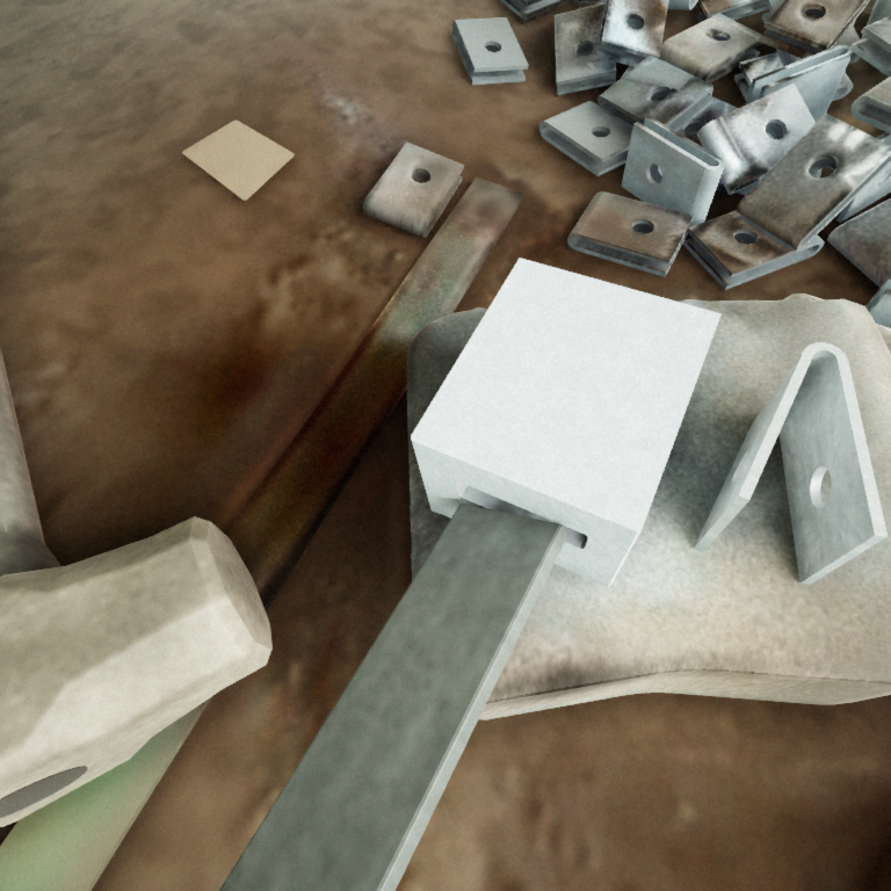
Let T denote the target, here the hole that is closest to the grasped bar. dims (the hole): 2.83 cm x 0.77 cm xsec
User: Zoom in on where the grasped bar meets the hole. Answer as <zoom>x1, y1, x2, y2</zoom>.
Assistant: <zoom>230, 341, 780, 891</zoom>
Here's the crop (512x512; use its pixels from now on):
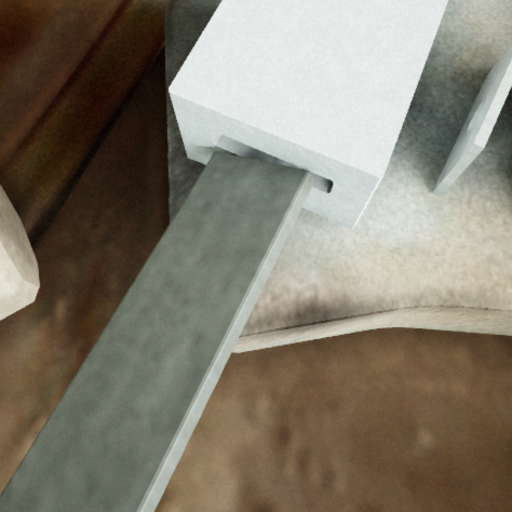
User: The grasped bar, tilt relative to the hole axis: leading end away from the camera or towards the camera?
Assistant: away
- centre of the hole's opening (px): (269, 161)
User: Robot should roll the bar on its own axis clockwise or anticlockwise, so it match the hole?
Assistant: clockwise
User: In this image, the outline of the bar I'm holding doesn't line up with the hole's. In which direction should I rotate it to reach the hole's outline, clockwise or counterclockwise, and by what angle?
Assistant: Clockwise, 24°.
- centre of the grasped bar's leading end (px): (262, 164)
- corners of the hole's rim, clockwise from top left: (209, 129), (334, 181), (329, 194), (212, 144)
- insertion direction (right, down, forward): [0.45, -0.79, 0.41]
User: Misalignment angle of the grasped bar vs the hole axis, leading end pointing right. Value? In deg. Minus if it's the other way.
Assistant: 3
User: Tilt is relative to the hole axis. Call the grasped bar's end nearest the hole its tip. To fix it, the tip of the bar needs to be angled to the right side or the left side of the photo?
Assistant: It needs to be angled to the left side.
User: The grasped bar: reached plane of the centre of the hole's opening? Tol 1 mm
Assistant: yes
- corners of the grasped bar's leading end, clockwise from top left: (214, 149), (311, 169), (316, 181), (221, 159)
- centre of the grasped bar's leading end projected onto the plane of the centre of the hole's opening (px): (264, 161)
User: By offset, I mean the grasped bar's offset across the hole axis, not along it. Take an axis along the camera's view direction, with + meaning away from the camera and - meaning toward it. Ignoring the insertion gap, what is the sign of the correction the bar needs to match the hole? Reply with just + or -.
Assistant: -
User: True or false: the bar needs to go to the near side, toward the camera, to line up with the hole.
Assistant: True
